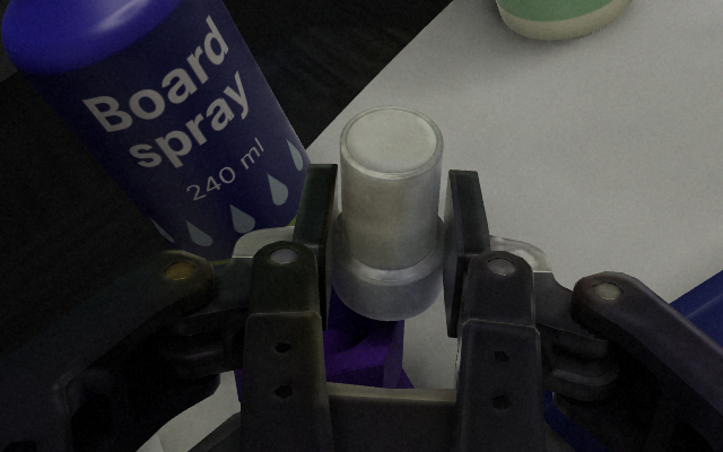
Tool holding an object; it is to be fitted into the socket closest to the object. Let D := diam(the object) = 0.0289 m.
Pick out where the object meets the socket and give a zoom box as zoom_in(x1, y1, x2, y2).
zoom_in(200, 70, 570, 440)
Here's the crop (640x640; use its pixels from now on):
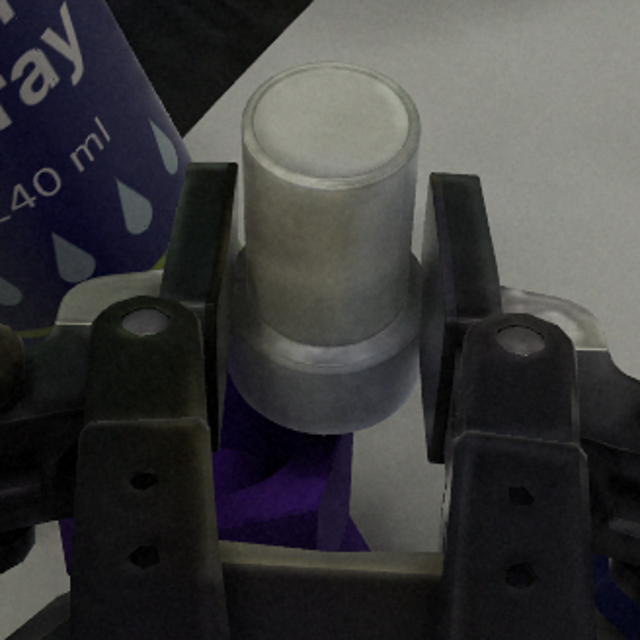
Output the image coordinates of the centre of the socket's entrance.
(204, 419)
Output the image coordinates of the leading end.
(325, 352)
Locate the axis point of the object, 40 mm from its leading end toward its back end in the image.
(331, 159)
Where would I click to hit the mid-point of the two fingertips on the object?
(329, 226)
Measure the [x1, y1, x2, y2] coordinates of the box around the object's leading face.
[226, 275, 424, 435]
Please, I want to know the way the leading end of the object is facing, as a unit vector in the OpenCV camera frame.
[0.01, 0.63, 0.77]
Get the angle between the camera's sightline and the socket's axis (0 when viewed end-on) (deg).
44 deg
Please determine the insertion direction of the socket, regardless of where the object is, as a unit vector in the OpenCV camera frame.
[0.00, 0.77, 0.64]
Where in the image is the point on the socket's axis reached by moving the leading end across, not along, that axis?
(201, 357)
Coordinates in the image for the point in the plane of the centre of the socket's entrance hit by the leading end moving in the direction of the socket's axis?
(323, 414)
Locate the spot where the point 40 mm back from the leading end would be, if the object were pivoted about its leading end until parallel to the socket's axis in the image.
(331, 121)
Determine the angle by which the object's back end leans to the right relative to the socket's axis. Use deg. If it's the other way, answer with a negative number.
-1
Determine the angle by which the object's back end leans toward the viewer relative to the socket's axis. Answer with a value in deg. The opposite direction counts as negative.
11
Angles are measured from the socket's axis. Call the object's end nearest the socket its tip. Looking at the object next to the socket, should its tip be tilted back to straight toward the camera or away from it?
Its tip should be tilted back toward the camera.
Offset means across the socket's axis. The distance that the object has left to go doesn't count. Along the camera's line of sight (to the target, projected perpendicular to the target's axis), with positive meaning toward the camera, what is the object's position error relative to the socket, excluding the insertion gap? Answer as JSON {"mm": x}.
{"mm": -0.7}
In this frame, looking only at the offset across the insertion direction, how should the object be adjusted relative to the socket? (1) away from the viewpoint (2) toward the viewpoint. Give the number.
2
